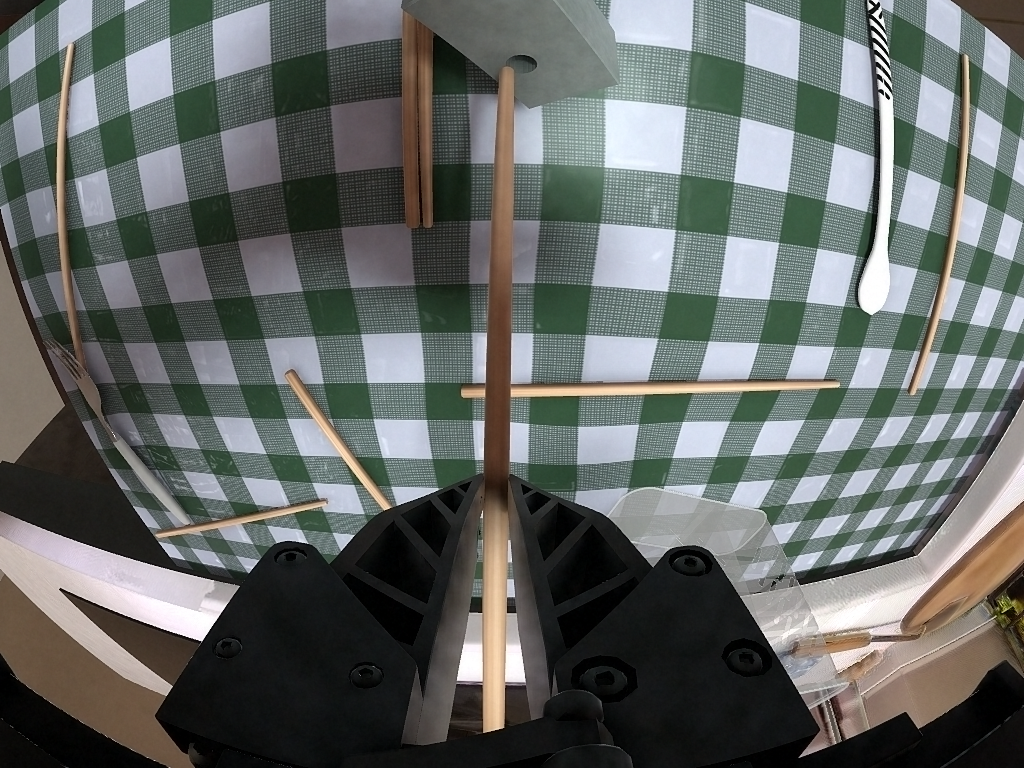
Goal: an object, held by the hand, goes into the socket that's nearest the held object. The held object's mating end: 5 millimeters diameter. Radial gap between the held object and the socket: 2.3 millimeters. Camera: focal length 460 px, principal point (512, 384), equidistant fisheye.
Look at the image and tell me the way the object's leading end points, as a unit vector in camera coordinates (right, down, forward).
[0.02, -1.00, 0.03]
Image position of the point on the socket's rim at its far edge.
(520, 73)
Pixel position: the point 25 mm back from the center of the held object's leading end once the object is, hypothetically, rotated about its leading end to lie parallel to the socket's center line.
(504, 134)
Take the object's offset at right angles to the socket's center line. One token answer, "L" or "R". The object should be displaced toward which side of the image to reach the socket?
R
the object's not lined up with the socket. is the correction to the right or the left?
to the right
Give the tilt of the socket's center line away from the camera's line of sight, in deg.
50
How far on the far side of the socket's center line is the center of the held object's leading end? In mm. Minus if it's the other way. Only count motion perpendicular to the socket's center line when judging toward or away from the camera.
-0.2
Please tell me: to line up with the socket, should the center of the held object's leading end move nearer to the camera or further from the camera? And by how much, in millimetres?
0.2 mm further
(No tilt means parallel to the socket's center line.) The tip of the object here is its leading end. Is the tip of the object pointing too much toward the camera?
No
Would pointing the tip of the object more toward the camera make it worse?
No
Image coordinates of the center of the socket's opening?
(521, 64)
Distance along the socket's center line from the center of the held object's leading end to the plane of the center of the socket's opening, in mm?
2.3 mm
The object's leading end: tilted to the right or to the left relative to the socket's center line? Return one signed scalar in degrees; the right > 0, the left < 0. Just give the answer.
0
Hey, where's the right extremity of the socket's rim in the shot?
(537, 65)
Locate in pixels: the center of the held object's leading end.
(506, 69)
